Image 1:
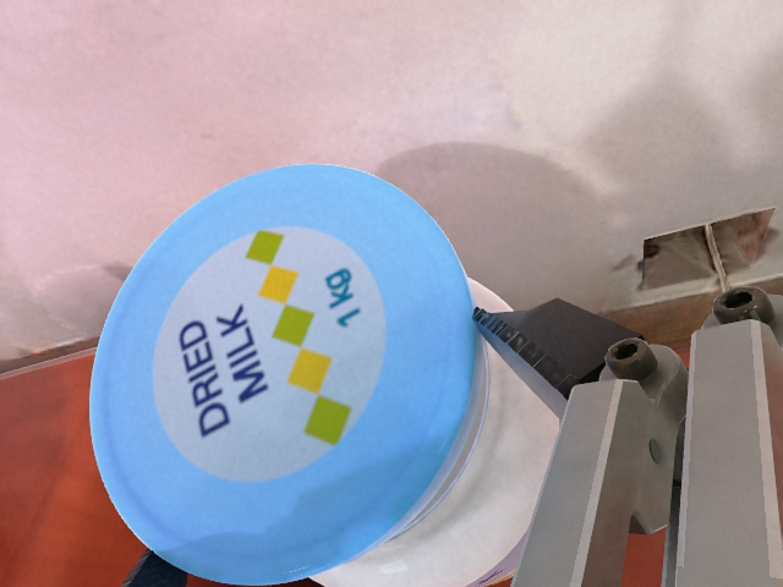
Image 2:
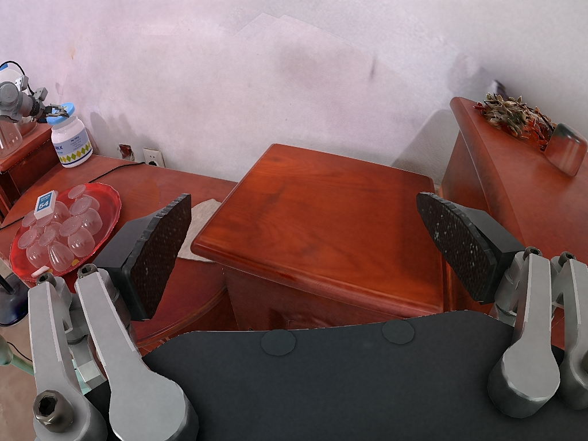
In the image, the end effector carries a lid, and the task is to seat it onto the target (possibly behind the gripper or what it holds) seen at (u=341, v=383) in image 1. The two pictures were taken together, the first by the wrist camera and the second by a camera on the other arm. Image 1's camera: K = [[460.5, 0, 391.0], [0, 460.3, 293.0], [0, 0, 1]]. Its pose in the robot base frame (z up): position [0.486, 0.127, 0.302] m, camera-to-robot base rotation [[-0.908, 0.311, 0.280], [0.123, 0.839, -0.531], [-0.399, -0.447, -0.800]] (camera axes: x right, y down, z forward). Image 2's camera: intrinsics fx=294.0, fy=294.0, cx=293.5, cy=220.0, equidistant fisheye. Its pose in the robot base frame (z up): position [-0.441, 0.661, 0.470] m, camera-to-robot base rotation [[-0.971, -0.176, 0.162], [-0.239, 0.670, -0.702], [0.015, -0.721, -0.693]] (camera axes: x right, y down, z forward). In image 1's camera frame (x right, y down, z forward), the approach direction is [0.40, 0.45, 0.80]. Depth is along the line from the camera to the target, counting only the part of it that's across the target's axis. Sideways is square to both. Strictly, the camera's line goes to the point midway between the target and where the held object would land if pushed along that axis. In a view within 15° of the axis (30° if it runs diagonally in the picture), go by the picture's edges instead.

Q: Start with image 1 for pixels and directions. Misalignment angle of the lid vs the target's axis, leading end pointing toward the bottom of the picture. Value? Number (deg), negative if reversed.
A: -3

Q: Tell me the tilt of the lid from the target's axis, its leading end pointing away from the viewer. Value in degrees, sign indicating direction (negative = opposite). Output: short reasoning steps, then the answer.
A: If it were straight, the lid would be seen about 42° from end-on
It's seen about 31° from end-on
Its tail end leans 42 - 31 = 11° toward the viewer, so its leading end points away from the viewer
So: +11
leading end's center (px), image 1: [289, 354]
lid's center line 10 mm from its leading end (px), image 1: [272, 347]
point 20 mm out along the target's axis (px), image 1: [311, 365]
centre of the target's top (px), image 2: [64, 122]
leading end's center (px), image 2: [61, 115]
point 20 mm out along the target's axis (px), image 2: [62, 118]
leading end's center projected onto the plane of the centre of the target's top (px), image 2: [64, 122]
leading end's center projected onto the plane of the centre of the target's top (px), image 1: [339, 384]

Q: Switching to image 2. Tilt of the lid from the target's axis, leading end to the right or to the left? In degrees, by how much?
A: 5 degrees right

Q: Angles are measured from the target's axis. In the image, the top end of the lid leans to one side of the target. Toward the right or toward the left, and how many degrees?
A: Toward the left, 5°
